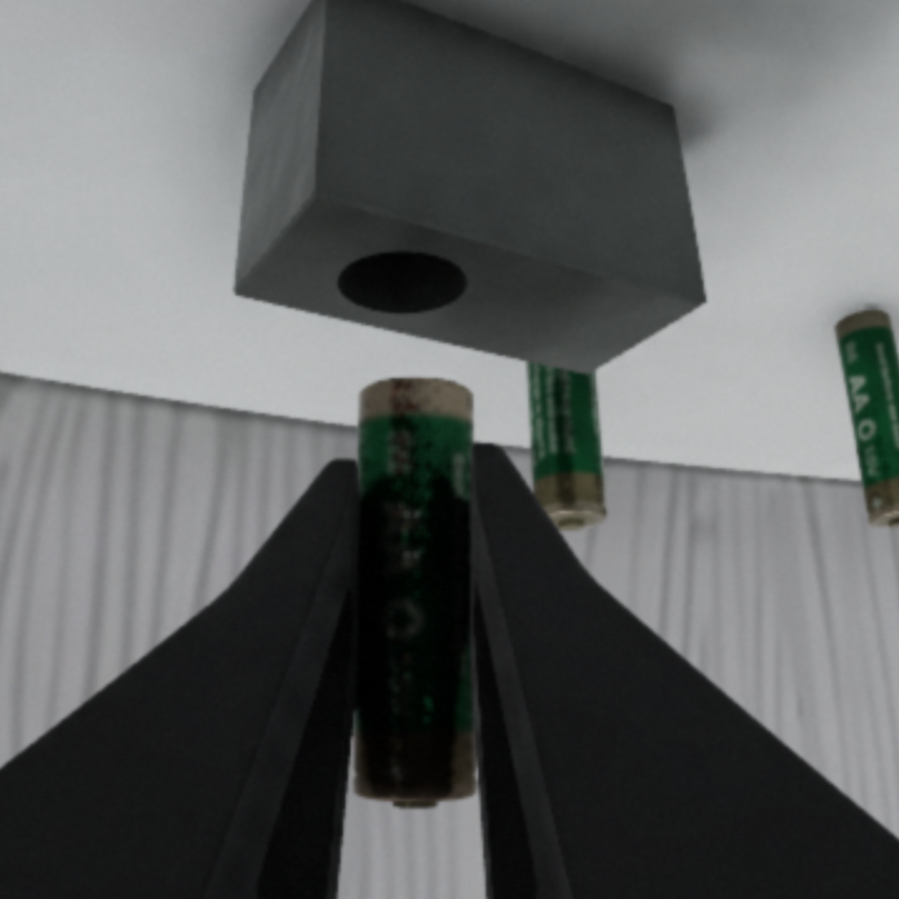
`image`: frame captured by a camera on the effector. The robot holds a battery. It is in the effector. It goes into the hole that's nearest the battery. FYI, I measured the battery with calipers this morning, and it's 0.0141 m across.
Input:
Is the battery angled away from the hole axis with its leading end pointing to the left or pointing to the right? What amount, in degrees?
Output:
1° right
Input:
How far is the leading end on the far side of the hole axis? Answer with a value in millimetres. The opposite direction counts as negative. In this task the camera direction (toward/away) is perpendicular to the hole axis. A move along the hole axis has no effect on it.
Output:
-2.1
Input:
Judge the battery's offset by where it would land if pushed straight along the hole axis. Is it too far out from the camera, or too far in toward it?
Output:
Too far in toward the camera, 2.1 mm.
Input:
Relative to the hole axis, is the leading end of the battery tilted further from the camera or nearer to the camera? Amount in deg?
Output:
6° nearer
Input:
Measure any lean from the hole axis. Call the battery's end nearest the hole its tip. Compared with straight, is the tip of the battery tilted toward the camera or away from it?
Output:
The tip is tilted 6° toward the camera.
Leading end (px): x=415, y=389
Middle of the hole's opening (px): x=402, y=284
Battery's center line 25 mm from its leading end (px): x=415, y=593
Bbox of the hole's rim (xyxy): [337, 251, 466, 313]
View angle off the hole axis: 62°
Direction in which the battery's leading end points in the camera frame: [0.00, -0.92, 0.39]
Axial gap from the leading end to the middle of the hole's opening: 15.9 mm
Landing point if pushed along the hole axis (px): x=415, y=276
